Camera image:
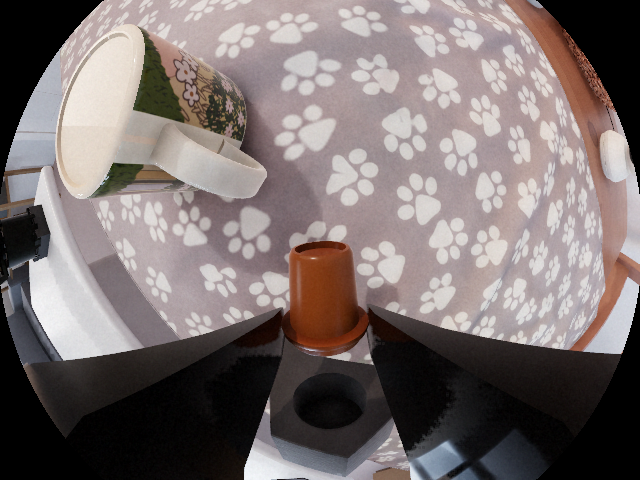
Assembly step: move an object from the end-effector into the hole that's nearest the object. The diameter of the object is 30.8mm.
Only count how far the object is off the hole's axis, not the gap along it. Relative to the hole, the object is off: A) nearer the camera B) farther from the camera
B
